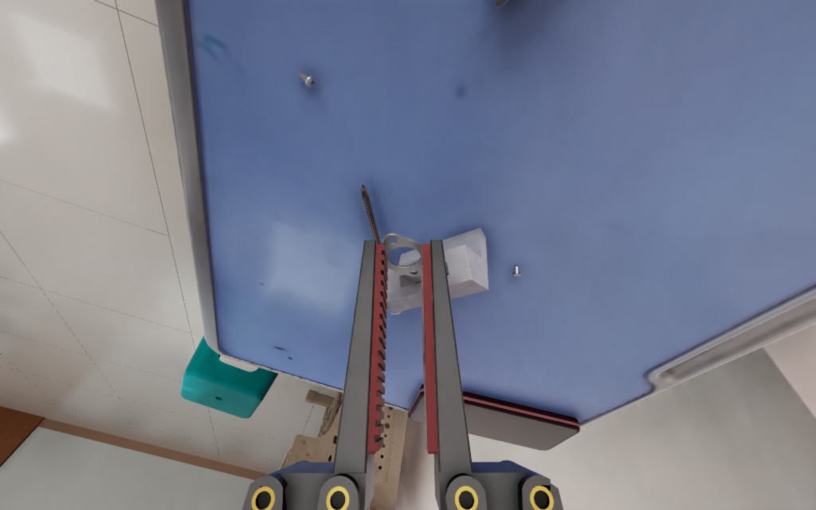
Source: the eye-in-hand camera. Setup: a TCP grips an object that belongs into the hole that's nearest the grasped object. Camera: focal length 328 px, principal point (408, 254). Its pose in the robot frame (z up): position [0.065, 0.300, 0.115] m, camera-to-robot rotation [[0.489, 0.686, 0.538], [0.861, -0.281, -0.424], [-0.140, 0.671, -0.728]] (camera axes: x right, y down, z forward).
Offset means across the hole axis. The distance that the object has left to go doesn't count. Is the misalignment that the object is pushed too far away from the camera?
No
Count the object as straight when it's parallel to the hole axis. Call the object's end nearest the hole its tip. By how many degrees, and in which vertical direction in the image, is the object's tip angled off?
19.4° down
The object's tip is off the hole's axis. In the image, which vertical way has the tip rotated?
Down
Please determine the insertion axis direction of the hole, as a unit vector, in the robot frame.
[0.87, 0.00, -0.50]
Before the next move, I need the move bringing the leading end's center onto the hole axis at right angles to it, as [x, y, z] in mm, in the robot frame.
[-1.1, -0.8, -1.8]
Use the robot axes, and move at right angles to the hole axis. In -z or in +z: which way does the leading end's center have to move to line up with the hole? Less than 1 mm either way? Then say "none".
-z
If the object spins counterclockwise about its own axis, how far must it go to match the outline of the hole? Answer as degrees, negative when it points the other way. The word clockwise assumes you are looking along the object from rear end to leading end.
-1.2
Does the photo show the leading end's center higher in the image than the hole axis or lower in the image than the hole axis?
Lower
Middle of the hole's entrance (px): (423, 275)
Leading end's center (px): (417, 275)
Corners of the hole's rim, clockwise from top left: (399, 276), (446, 261), (449, 274), (400, 287)
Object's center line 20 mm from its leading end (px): (399, 249)
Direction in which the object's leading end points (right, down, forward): [0.38, 0.57, 0.73]
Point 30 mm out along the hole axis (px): (388, 259)
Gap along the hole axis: 0.0081 m
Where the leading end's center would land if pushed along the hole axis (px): (425, 279)
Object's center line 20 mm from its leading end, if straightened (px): (393, 264)
